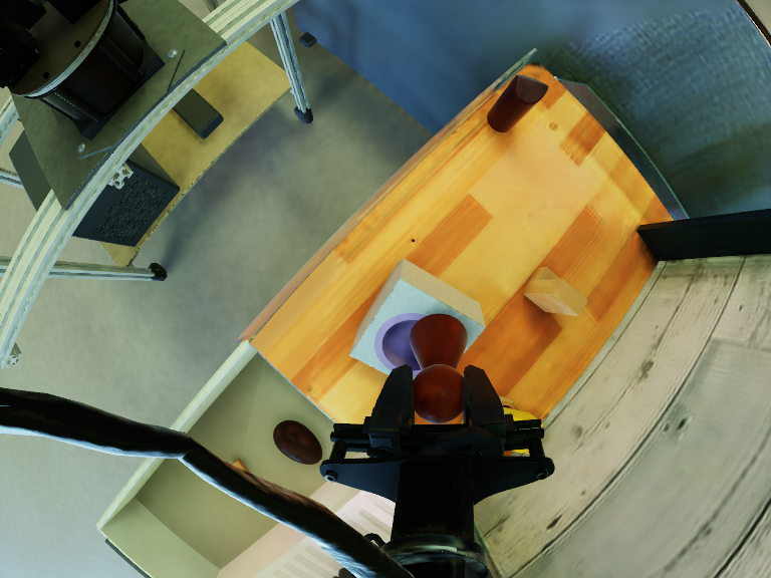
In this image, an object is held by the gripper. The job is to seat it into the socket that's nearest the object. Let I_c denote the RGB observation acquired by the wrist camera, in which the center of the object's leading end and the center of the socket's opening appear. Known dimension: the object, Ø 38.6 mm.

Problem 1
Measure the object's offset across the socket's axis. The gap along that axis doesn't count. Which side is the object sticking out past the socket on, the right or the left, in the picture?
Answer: right
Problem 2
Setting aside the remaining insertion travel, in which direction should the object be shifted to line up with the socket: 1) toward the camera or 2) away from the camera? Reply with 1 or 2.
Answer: 2
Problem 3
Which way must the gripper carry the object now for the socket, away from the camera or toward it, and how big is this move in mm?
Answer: Away from the camera, 8 mm.
